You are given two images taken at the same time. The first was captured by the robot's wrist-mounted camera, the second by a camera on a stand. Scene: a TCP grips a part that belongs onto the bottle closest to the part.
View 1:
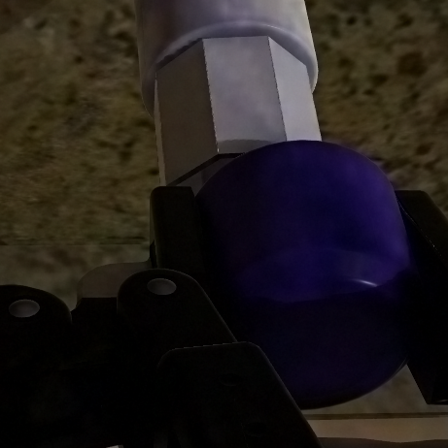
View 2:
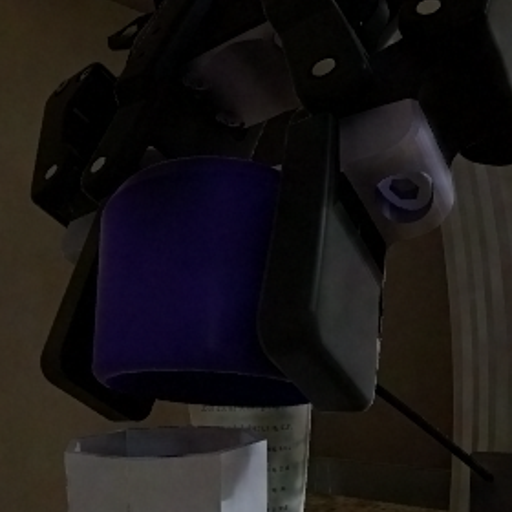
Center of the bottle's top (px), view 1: [244, 201]
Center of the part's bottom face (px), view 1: [288, 217]
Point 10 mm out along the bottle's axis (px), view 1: [250, 247]
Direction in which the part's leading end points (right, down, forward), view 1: [0.01, -0.71, 0.71]
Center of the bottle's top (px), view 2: [163, 439]
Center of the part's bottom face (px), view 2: [212, 393]
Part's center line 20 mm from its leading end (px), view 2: [217, 265]
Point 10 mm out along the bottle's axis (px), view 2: [159, 373]
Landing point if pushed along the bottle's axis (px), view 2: [214, 438]
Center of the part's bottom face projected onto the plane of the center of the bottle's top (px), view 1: [283, 186]

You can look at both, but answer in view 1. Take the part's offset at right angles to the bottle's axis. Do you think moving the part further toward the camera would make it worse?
Yes

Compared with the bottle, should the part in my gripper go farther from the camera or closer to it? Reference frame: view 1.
It should go farther from the camera.

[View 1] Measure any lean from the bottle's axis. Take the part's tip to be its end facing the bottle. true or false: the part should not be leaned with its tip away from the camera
true

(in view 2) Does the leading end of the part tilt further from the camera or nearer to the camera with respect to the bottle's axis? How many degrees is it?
Nearer, 12°

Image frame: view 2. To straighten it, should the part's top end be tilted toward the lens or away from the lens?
Toward the lens, 12 degrees.
